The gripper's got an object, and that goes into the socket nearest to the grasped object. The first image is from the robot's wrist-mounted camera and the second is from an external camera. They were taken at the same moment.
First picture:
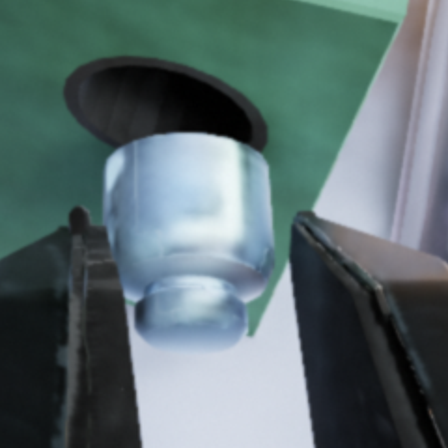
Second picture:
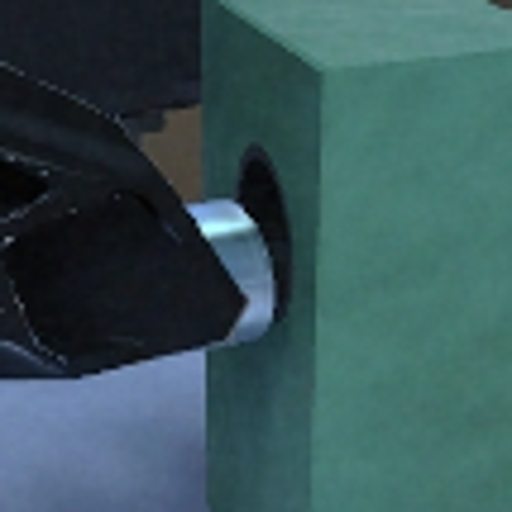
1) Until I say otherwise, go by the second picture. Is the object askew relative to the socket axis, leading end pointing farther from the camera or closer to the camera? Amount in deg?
14° farther
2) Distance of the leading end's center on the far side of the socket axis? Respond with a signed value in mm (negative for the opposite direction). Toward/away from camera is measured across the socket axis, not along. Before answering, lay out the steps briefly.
The second picture: leading end at [236, 269], socket at [262, 233]
The first picture: leading end at [185, 171], socket at [164, 117]
Let g be the gap along the axis, d the offset away from the second picture's camera, and s the offset downward in the second picture
s ≈ 3.9 mm
In the second picture it looks 3.5 mm out along the axis: 0.96 g + 0.28 d = 3.5
In the first picture it looks 3.7 mm across the axis (right is positive): -0.88 d + 0.47 s = 3.7
Solving: g = 4.3 mm, d = -2.1 mm
=> -2.1
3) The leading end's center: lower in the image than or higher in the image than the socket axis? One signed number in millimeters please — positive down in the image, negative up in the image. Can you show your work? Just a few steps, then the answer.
Leading end at [236, 269], socket at [262, 233]
Gap along the axis ≈ 4.2 mm
Pushed straight in, it lands at [271, 265]
Its miss has a component of 32.7 px down in the image
Scale that way ≈ 8.29 px/mm
Offset = 32.7 / 8.29 = 3.9 mm
=> +3.9
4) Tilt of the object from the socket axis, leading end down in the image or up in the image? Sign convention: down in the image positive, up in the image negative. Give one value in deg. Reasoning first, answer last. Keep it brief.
Leading end at [236, 269]
10 mm back along its center line: [160, 285]
If it were straight, that would be at [152, 279]
The difference has a component of 7.0 px down in the image
At about 8.45 px/mm, that's 7.0 / 8.45 = 0.8 mm
Its rear end leans asin(0.8 / 10) = 5° that way, so its leading end points up in the image
=> -5
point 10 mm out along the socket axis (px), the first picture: [141, 199]
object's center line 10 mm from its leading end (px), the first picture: [188, 259]
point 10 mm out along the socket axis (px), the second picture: [180, 243]
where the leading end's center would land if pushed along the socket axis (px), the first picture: [194, 137]
